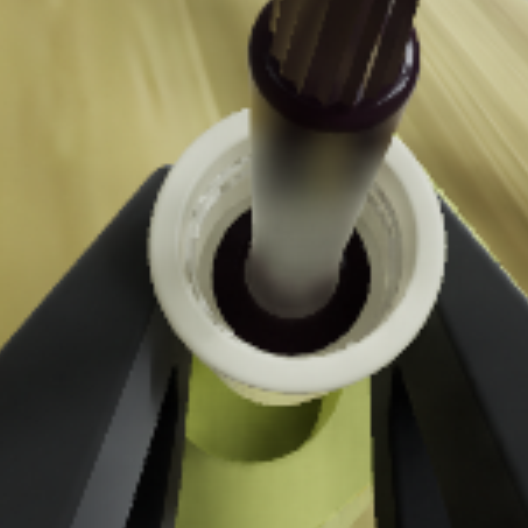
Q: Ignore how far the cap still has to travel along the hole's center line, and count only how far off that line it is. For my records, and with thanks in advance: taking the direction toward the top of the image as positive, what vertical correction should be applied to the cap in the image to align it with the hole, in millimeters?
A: -2.4 mm

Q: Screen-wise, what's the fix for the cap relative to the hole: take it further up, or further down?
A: Take it further down on the screen.

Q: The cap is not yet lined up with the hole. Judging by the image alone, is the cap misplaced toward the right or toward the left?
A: Toward the right

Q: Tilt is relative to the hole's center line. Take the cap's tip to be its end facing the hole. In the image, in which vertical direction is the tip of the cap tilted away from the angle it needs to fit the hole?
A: Up

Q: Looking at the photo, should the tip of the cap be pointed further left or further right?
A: It should be pointed further left.
